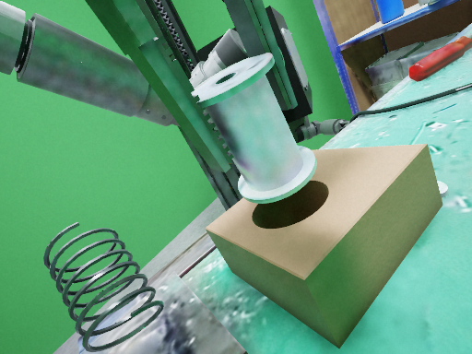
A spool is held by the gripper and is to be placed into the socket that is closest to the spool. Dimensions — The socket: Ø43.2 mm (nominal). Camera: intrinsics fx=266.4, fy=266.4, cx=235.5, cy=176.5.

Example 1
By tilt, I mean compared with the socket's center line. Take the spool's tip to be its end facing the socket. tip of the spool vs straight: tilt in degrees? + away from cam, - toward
+11.8°
